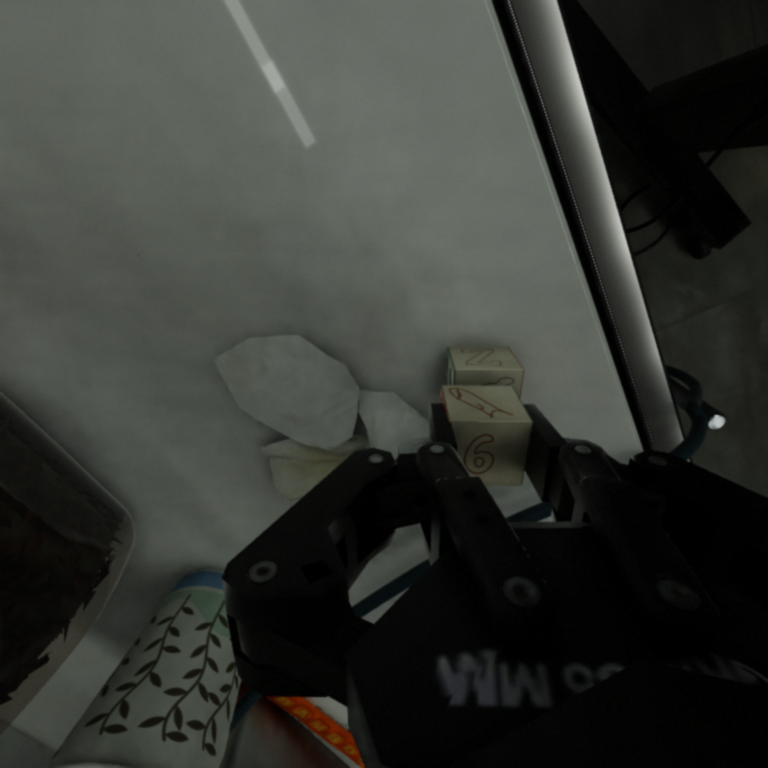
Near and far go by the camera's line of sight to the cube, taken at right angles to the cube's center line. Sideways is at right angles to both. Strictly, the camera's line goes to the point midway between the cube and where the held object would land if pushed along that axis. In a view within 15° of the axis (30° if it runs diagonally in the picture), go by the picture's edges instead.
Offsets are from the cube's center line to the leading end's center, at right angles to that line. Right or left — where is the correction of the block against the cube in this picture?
Right
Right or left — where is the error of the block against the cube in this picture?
Left
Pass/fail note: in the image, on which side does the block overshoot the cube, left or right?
Left
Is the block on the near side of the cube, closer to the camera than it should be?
No
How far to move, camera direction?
1.3 mm toward the camera.
